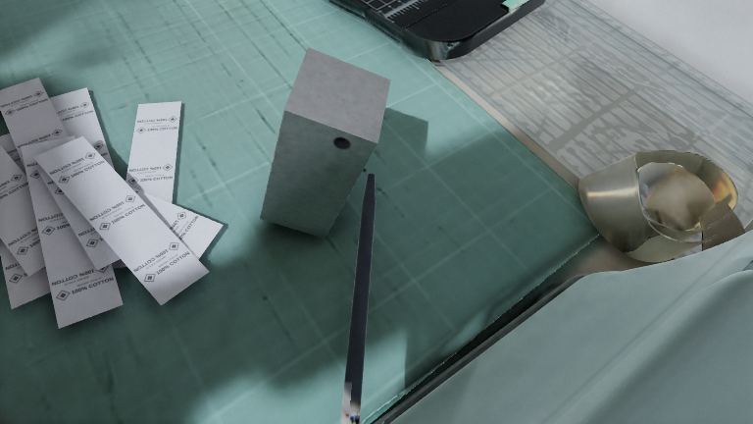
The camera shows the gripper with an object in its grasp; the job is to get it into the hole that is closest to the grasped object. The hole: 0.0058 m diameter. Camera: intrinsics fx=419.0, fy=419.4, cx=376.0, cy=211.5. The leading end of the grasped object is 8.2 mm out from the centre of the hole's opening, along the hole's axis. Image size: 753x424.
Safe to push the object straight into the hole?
Not yet. Swing the object's tail end 5 degrees left, pivoting on its leading end. Move the object 13 mm left and 3 mm to the near side. Then slide it straight in.
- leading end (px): [371, 175]
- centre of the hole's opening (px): [341, 143]
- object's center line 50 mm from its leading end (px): [359, 316]
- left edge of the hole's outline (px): [333, 141]
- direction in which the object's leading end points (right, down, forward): [0.06, -0.85, 0.52]
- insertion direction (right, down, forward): [0.15, -0.83, 0.54]
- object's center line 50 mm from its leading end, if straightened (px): [343, 313]
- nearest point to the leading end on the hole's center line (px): [337, 161]
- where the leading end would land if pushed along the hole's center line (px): [374, 157]
